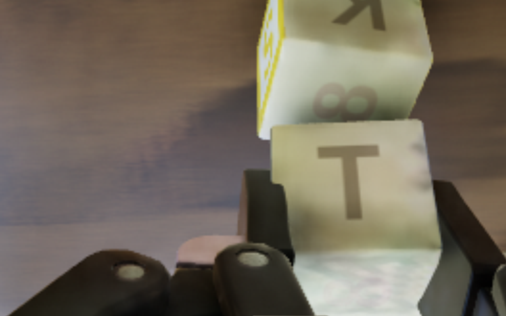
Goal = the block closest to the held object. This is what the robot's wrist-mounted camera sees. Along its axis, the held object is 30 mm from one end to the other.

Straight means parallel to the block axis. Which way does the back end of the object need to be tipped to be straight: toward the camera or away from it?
The back end needs to be tipped toward the camera.
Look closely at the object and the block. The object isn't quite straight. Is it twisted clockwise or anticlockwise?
anticlockwise
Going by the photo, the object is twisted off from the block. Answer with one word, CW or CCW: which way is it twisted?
CCW
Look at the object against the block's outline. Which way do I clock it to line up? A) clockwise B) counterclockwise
A
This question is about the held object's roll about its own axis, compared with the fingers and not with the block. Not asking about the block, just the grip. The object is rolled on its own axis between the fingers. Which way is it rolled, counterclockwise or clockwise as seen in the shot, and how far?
Counterclockwise, 9°
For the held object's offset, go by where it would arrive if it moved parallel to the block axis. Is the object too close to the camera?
No.
